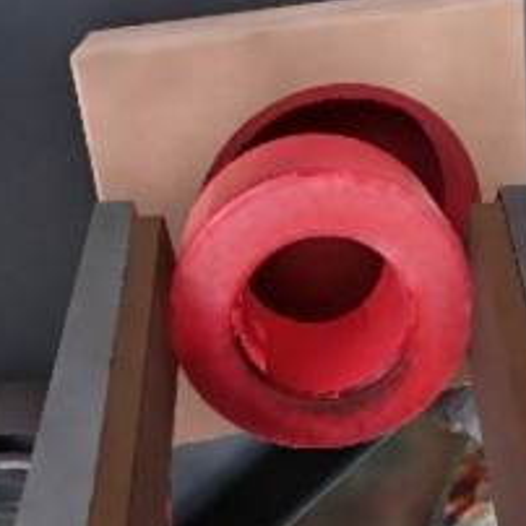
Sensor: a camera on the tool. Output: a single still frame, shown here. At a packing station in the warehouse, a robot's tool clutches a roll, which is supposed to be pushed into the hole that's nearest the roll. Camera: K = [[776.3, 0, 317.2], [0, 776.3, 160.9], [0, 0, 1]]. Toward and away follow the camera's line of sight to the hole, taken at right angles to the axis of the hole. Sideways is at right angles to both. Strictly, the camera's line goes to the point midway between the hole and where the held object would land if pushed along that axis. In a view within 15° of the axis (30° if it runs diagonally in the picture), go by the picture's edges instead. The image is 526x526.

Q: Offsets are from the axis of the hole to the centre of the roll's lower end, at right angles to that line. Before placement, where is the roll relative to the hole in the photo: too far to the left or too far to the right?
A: It's too far to the left.
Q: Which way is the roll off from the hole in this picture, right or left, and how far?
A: Left, 5 mm
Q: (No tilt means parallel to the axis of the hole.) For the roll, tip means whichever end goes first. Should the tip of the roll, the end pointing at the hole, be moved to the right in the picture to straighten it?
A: No
